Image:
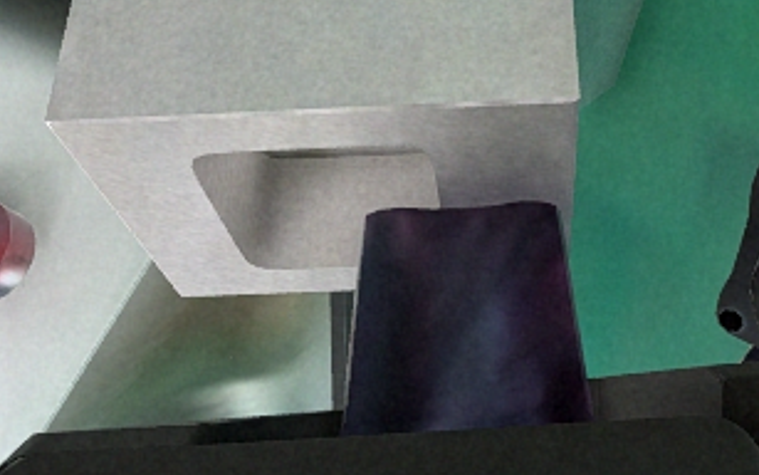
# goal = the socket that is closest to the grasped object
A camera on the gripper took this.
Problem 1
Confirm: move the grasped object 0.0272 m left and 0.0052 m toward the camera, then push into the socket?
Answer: No. Tilt the grasped object's tail end 5° away from the camera, pivoting on its leading end. Then make that move, and slide it straight in.
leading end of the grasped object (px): [466, 258]
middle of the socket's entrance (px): [330, 214]
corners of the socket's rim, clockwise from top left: [181, 154], [429, 143], [450, 263], [251, 270]
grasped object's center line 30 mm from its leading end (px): [470, 393]
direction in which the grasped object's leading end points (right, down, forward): [-0.04, -0.86, 0.50]
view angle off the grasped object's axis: 56°
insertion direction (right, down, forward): [-0.02, -0.90, 0.43]
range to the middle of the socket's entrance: 18.7 cm
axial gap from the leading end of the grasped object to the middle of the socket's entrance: 0.0062 m
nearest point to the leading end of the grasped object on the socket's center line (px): [328, 241]
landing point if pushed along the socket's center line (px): [465, 232]
